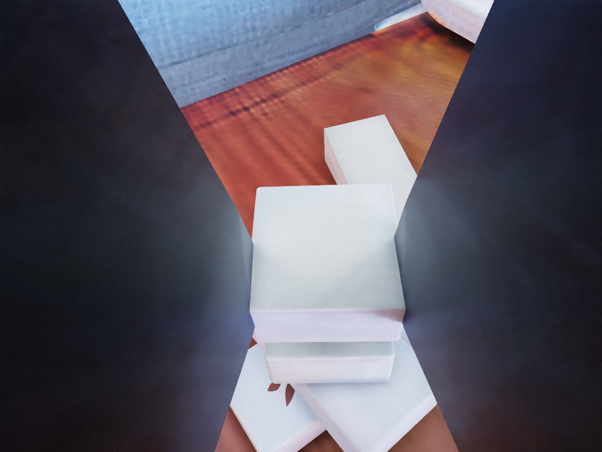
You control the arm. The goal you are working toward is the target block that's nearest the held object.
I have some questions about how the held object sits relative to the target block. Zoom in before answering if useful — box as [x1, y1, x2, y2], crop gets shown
[140, 122, 470, 452]
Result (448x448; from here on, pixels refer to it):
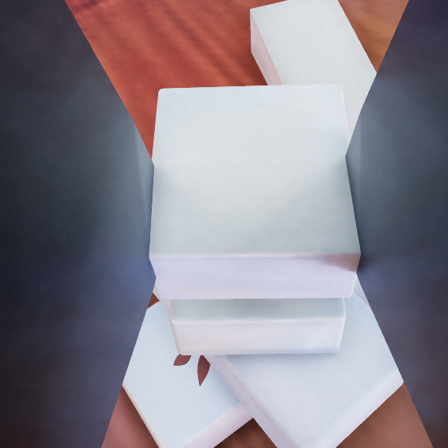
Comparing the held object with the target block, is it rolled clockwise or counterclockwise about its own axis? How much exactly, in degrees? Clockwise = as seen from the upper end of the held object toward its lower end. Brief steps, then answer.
Across its lower end, its midline runs from (164, 214) to (342, 211)
Matched to the target block, that would run from (163, 216) to (342, 209)
So it's rolled about 1° clockwise
Answer: clockwise, 1°
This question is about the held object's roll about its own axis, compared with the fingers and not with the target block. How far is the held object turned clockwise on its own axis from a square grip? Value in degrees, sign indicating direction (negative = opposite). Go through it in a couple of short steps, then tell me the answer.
Across its lower end, its midline runs from (164, 214) to (342, 211)
Square in the fingers, that would run from (163, 216) to (342, 208)
So it's rolled about 2° clockwise
Answer: +2
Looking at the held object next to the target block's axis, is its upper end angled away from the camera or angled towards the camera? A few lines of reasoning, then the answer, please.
If it were straight, the held object would be seen about 34° from end-on
It's seen about 30° from end-on
Its upper end leans 34 - 30 = 4° towards the camera, so its lower end points away from the camera
Answer: towards
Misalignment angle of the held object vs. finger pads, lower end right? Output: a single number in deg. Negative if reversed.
0
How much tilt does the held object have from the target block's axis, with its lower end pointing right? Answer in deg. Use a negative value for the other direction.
0
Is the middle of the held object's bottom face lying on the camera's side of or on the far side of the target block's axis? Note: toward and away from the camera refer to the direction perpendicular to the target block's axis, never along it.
camera's side
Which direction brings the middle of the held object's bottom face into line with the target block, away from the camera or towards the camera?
away
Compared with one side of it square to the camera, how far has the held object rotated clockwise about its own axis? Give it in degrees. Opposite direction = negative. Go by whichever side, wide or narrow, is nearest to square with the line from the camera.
+1
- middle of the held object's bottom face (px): (252, 212)
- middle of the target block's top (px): (254, 245)
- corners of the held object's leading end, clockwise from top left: (169, 141), (334, 137), (352, 298), (157, 300)
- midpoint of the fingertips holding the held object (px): (243, 199)
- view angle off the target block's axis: 31°
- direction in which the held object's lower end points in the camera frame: [0.06, 0.59, 0.80]
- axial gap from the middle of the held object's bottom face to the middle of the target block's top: 16.5 mm
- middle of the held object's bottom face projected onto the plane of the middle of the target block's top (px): (254, 264)
